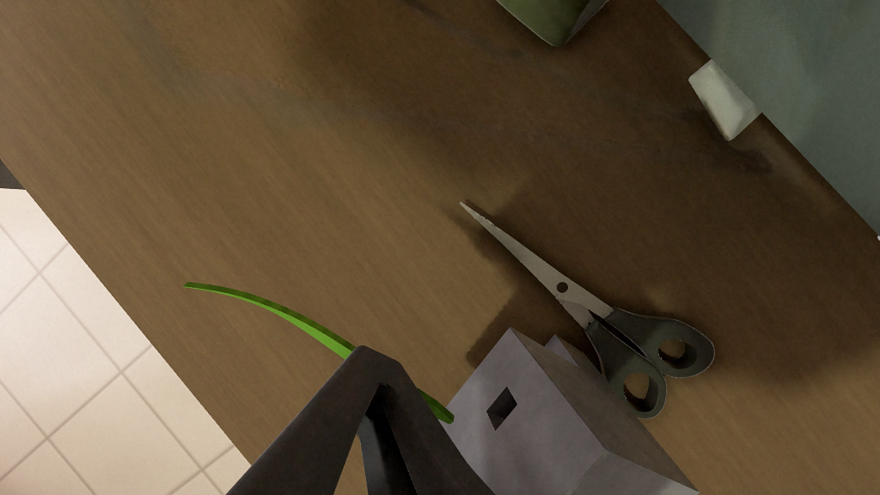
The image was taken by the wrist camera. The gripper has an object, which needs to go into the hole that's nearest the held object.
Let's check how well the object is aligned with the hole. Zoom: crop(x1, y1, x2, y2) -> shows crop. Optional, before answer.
crop(390, 315, 570, 495)
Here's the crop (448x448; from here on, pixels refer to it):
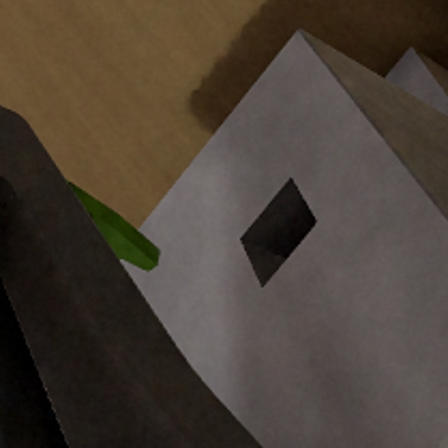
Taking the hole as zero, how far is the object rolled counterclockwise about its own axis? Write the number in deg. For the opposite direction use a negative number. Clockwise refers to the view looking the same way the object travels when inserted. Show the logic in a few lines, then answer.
Across its leading end, its midline runs from (153, 268) to (156, 253)
Matched to the hole, that would run from (155, 267) to (154, 255)
So it's rolled about 24° clockwise
Final answer: -24
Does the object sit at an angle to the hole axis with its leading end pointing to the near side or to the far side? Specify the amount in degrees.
14° to the near side
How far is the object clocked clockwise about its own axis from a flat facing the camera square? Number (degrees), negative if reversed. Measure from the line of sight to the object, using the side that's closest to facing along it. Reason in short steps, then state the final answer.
Across its leading end, its midline runs from (153, 268) to (156, 253)
Square to the camera, that would run from (151, 269) to (158, 253)
So it's rolled about 34° counterclockwise
Final answer: -34
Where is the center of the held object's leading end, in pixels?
(154, 261)
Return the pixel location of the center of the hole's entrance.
(277, 230)
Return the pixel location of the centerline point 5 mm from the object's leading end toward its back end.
(120, 239)
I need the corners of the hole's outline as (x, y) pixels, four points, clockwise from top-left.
(291, 176), (317, 222), (262, 288), (239, 238)
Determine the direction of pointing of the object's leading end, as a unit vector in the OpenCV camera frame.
[0.82, 0.57, 0.09]
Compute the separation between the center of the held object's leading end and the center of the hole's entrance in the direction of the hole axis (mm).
17.2
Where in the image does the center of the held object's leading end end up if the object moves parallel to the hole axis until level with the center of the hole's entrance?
(257, 301)
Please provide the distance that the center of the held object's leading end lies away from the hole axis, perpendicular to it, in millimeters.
8.5
